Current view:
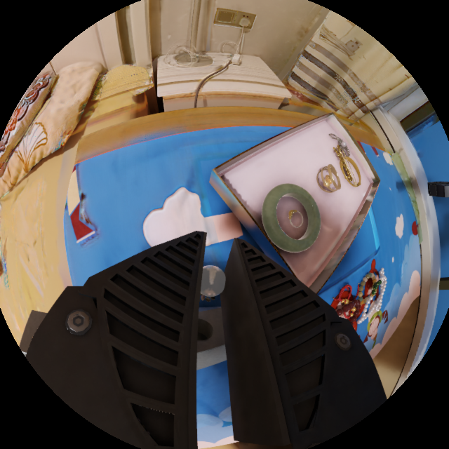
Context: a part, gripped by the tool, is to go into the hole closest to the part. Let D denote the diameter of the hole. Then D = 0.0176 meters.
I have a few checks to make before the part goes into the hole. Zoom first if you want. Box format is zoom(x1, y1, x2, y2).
zoom(130, 240, 250, 360)
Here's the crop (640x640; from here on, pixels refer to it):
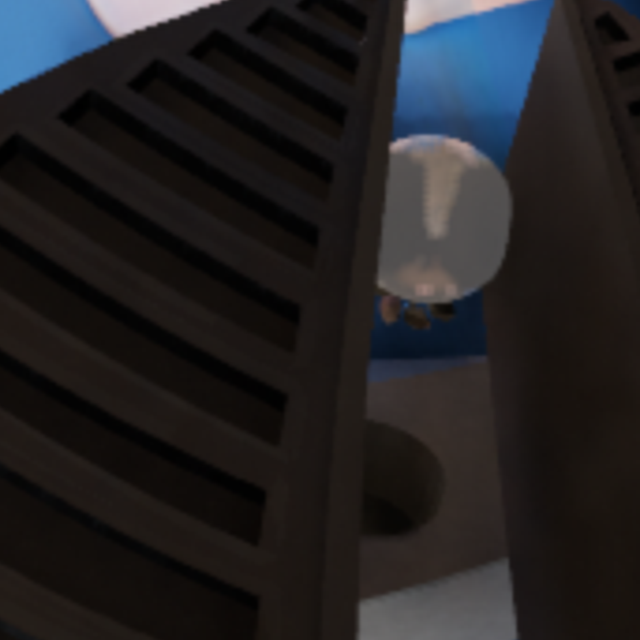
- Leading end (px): [408, 318]
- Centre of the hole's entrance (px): [365, 474]
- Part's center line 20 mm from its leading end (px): [439, 178]
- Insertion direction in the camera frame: [-0.23, 0.96, 0.18]
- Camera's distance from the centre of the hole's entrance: 9.9 cm
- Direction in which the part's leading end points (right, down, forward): [-0.19, 0.84, 0.50]
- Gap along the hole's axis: 2.31 cm
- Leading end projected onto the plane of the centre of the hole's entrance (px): [369, 477]

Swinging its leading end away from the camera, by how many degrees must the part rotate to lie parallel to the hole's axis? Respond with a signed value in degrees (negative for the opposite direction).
-20

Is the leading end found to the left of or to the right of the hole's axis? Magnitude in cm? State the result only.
Right, 0.05 cm

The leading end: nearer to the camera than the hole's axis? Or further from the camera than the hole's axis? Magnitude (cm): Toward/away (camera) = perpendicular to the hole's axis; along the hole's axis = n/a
Nearer, 0.03 cm
